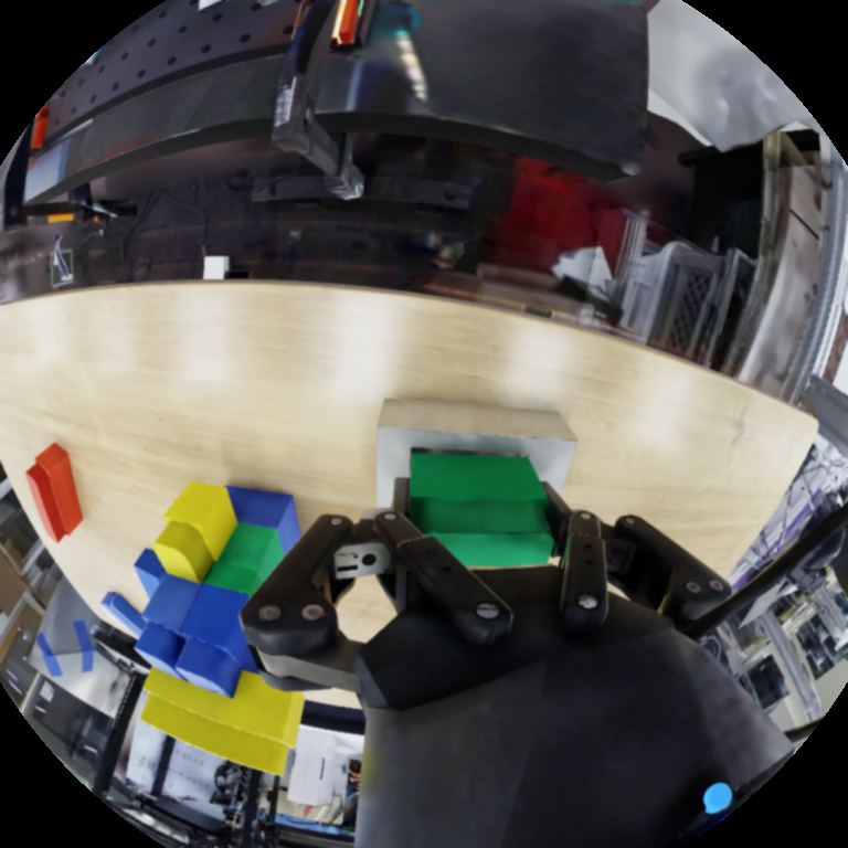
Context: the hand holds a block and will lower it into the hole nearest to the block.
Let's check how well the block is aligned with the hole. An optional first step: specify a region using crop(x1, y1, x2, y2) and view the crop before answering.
crop(360, 380, 590, 610)
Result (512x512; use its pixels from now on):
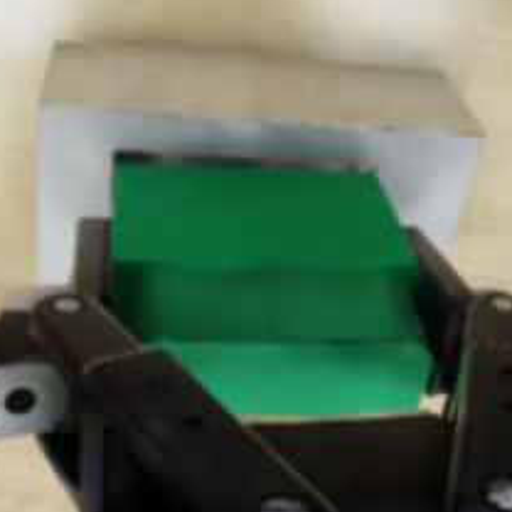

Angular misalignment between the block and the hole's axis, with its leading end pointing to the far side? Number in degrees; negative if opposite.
+3

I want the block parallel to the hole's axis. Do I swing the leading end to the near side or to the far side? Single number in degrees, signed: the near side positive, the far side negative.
+3

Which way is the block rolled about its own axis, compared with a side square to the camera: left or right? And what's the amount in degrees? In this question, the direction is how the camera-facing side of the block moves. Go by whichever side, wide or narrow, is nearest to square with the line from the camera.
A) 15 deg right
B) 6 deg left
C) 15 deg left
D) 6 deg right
A

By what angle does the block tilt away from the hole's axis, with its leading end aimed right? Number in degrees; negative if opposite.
-1

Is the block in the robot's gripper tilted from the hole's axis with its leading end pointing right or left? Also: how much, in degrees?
left, 1 deg

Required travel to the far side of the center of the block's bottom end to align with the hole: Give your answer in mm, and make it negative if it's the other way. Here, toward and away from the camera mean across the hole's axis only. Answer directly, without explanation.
+1.8

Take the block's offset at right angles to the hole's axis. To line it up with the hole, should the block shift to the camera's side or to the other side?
the other side

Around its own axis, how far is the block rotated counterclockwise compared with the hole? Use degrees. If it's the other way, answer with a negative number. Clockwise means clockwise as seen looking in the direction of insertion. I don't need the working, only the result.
+1

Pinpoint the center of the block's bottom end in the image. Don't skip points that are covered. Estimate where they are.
(243, 222)

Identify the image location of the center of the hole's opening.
(240, 215)

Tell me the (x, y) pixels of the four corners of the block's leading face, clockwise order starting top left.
(116, 162), (377, 172), (353, 274), (112, 268)

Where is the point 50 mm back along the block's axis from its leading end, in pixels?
(269, 366)

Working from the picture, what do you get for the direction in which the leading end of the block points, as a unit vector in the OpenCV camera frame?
[0.01, -0.42, 0.91]

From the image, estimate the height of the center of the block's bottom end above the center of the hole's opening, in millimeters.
5.6 mm

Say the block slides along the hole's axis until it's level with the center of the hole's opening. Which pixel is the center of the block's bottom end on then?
(240, 209)
